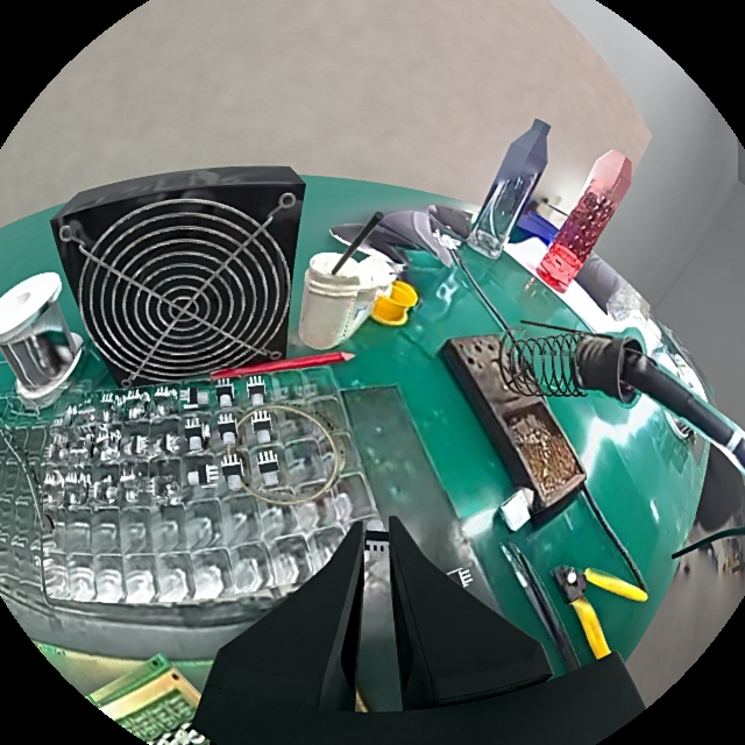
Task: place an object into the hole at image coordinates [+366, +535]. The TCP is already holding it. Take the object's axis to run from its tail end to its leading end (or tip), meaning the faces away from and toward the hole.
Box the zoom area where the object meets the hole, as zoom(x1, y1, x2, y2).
zoom(280, 490, 410, 620)
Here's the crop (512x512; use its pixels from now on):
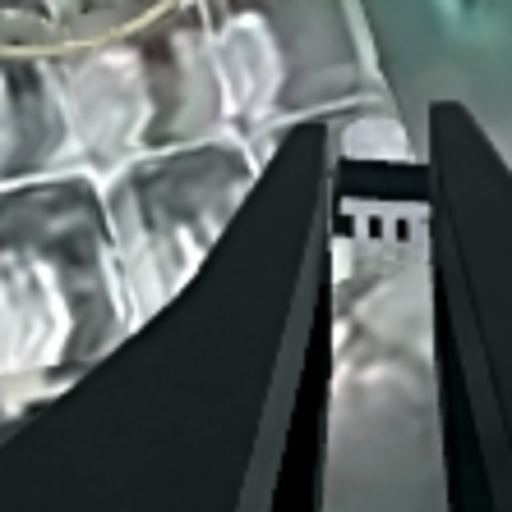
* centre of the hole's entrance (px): x=342, y=177
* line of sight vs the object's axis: 27 degrees
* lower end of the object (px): x=365, y=219
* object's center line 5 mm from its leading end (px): x=377, y=199
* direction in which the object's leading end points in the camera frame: [-0.22, 0.82, 0.53]
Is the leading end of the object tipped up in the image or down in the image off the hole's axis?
down
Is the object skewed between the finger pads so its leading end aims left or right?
left
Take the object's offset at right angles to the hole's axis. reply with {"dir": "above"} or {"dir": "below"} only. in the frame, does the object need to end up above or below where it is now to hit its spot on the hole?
{"dir": "above"}
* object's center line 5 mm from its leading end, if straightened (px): x=379, y=212
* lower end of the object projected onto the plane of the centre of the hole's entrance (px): x=310, y=244
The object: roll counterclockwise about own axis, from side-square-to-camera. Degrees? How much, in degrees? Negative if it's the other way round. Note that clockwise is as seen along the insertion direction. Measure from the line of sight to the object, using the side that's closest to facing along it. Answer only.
28
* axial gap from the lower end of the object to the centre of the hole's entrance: 26.3 mm
